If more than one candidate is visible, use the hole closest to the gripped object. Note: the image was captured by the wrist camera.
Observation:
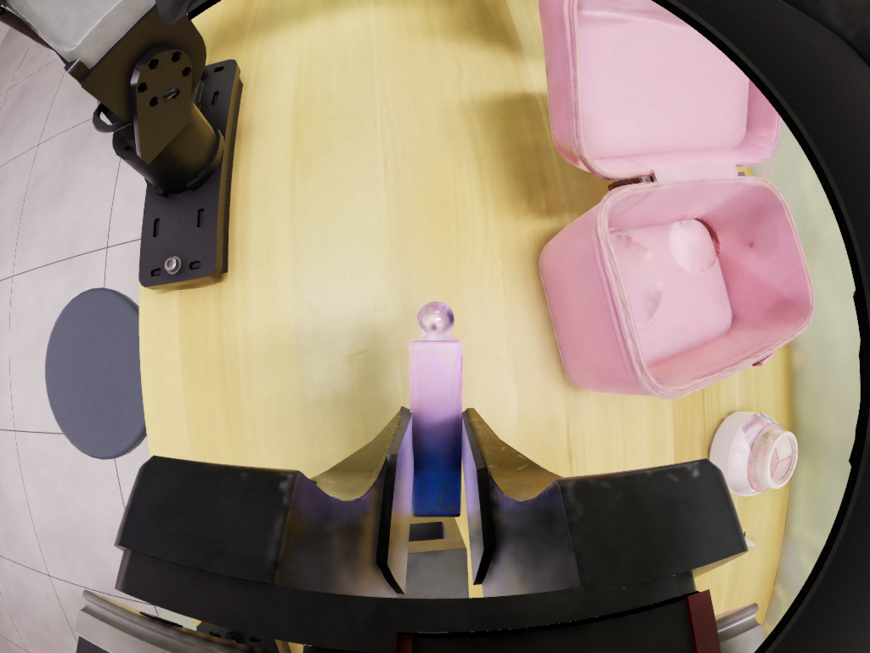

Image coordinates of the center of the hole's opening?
(422, 531)
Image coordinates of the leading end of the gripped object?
(436, 506)
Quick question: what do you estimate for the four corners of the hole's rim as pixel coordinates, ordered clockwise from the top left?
(399, 524), (442, 521), (447, 538), (399, 542)
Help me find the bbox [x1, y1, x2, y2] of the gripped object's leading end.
[412, 496, 460, 517]
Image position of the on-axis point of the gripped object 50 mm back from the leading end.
(435, 388)
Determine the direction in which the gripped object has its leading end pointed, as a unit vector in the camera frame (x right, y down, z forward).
[0.01, 1.00, 0.04]
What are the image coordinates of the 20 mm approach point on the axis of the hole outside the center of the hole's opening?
(419, 489)
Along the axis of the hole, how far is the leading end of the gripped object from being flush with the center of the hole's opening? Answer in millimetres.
14.0 mm
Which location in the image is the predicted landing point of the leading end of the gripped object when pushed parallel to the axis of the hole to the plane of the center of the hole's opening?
(438, 536)
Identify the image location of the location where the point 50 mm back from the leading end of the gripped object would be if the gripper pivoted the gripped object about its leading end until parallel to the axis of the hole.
(428, 386)
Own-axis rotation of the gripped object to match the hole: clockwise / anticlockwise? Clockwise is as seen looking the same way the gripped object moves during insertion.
Anticlockwise
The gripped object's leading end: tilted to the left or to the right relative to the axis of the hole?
Left
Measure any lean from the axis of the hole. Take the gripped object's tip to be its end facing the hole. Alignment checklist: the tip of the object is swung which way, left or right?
left
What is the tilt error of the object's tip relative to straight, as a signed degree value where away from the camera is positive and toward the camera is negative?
+8°
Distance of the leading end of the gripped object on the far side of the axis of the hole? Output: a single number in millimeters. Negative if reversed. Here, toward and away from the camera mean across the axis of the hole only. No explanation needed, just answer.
-7.1
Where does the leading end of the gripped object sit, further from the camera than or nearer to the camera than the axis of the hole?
Nearer
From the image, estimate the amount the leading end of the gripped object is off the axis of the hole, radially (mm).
9.7 mm
